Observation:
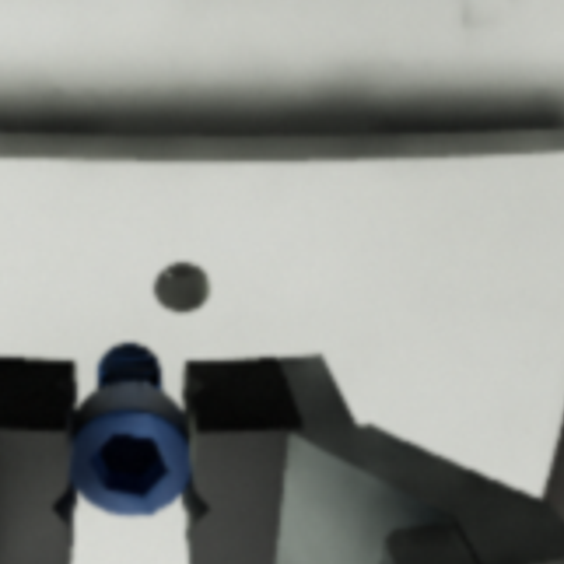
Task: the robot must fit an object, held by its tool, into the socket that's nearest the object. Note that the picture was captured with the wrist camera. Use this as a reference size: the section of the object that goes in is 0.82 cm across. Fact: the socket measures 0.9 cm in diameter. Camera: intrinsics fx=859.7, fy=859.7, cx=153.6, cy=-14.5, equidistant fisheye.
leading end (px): (129, 370)
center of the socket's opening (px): (182, 288)
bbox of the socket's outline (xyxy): [155, 263, 209, 311]
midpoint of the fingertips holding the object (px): (129, 408)
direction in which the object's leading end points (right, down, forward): [-0.02, 0.09, 1.00]
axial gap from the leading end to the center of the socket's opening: 31.7 mm
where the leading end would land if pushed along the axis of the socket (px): (134, 269)
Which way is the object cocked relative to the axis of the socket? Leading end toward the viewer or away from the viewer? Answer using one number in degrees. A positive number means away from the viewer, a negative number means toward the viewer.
+12
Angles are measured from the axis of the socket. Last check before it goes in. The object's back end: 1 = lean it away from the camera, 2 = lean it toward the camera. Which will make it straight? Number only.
1
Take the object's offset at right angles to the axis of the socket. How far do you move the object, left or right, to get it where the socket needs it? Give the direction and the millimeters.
7.8 mm right
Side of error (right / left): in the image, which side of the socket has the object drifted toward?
Left
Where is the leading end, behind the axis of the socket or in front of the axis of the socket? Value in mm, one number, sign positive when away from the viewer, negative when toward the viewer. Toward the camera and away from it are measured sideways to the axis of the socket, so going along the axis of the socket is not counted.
-3.6
